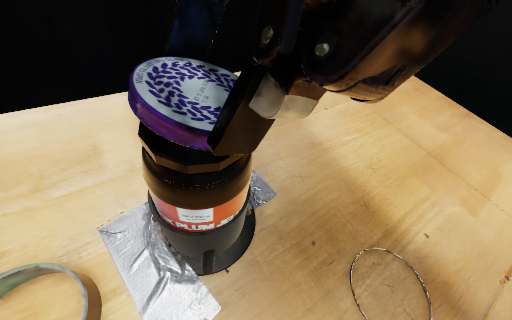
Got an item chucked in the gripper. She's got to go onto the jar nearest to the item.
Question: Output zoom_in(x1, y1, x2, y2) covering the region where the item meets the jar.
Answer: zoom_in(90, 10, 290, 210)
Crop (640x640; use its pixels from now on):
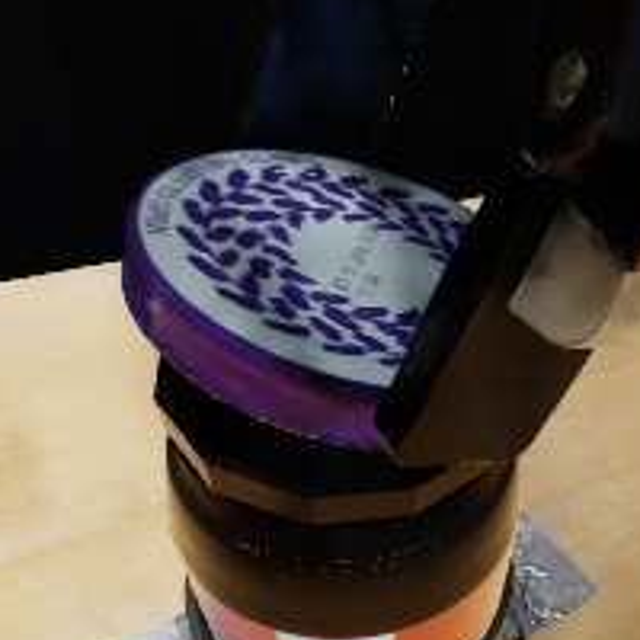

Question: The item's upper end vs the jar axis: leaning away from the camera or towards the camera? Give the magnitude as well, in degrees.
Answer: away, 5°

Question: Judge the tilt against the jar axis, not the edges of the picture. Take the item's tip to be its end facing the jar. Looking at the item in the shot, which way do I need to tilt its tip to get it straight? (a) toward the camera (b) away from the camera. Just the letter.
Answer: b
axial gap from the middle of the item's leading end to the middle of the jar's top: 10 mm
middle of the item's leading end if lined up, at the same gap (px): [344, 309]
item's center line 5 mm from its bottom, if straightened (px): [360, 280]
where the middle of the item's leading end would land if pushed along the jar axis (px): [363, 352]
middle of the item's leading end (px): [361, 306]
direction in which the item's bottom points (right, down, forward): [-0.35, 0.67, 0.65]

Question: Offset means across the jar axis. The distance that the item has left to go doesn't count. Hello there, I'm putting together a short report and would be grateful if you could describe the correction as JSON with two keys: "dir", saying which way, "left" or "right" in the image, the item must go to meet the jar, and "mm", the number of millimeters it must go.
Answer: {"dir": "left", "mm": 3}
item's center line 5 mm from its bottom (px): [367, 279]

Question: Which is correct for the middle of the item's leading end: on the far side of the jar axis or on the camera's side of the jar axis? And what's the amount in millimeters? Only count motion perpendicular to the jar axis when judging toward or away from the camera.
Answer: far side, 1 mm

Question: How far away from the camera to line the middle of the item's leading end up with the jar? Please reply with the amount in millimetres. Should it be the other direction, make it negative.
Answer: -1
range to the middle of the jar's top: 12.3 cm
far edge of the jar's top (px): [342, 251]
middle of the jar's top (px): [347, 356]
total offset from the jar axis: 3 mm
